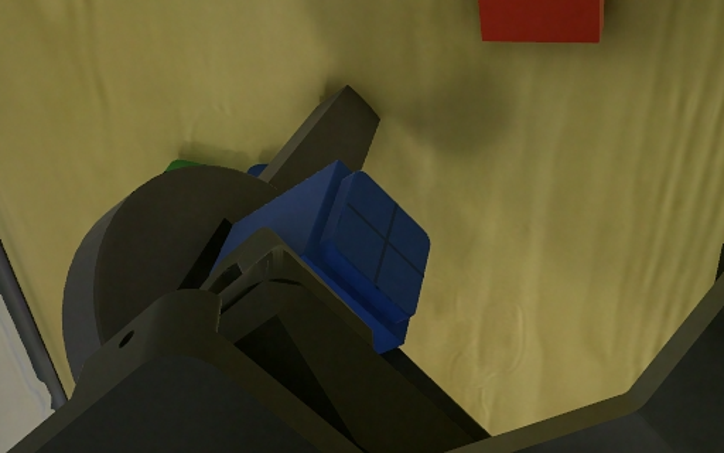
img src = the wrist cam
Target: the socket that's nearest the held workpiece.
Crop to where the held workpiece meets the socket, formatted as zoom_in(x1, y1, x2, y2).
zoom_in(20, 33, 440, 453)
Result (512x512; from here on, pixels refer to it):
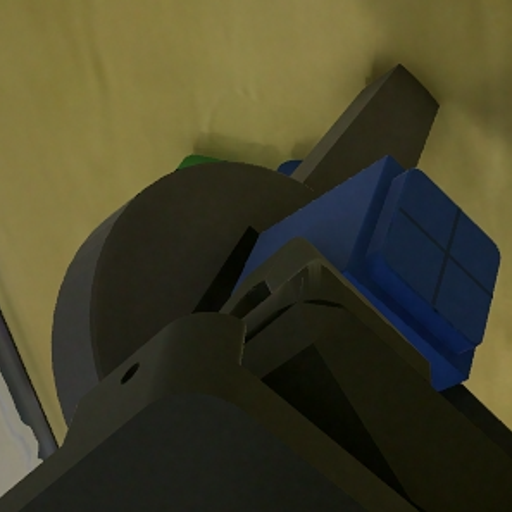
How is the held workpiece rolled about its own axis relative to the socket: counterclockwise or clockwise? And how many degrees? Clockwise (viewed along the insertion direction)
4.0° counterclockwise
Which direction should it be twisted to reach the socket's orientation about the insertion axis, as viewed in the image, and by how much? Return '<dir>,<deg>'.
clockwise,4.0
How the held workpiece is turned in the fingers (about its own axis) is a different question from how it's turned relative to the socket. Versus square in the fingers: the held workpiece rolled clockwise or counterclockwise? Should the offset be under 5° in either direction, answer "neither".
neither
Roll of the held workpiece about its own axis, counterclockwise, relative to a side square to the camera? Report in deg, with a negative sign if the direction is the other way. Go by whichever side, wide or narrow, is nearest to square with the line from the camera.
31.1
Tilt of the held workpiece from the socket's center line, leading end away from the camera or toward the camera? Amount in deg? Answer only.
5.5° toward
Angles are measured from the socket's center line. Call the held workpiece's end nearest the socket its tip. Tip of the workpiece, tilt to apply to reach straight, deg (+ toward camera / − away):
-5.5°
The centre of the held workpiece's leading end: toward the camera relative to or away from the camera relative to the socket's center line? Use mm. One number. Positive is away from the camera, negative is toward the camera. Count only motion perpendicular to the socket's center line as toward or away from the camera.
-0.3
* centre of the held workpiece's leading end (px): (291, 334)
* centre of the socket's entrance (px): (276, 341)
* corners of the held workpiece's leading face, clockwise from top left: (259, 233), (364, 324), (325, 441), (206, 346)
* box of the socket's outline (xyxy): [167, 224, 368, 465]
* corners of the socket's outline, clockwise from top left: (249, 224), (368, 334), (304, 465), (167, 350)
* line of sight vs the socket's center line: 40.0°
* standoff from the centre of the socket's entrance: 5.6 mm
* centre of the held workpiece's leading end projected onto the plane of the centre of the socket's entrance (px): (275, 343)
